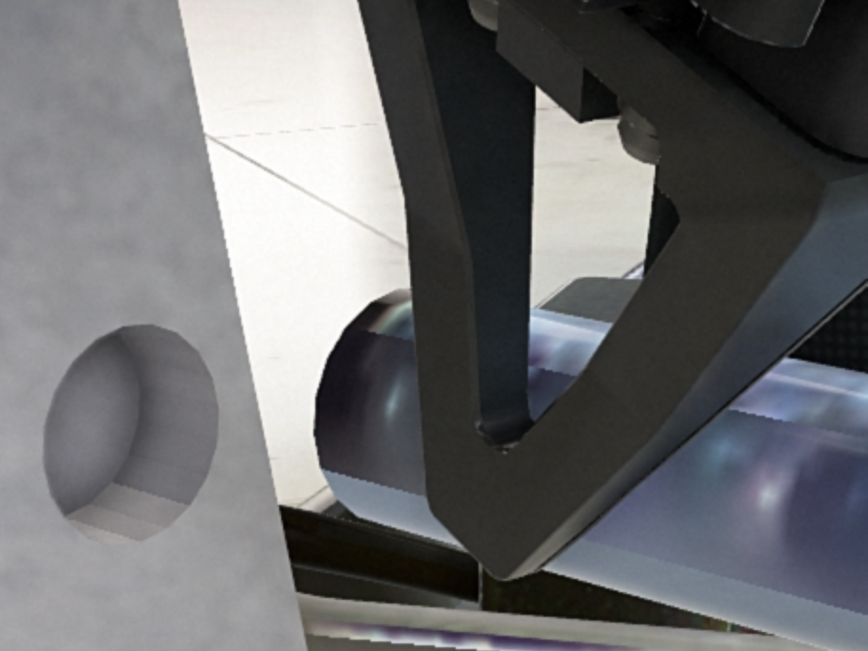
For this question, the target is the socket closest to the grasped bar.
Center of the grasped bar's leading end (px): [404, 406]
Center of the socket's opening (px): [132, 435]
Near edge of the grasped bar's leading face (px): [318, 382]
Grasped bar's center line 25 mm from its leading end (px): [565, 444]
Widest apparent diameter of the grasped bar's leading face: 239 px
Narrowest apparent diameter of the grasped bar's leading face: 171 px
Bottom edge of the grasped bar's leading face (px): [373, 522]
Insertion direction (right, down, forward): [-0.62, -0.19, 0.76]
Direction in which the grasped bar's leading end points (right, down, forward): [-0.62, -0.18, 0.77]
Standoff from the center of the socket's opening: 47 mm
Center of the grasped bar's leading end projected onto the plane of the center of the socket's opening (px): [142, 342]
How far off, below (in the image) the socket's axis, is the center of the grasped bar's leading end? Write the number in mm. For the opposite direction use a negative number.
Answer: -11
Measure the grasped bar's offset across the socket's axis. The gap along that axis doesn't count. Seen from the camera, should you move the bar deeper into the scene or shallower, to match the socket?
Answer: Deeper
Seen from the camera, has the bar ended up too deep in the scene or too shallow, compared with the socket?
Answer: Too shallow
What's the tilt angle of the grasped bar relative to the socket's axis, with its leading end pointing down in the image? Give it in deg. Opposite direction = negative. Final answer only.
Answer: +0.2
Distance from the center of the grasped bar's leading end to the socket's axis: 11 mm
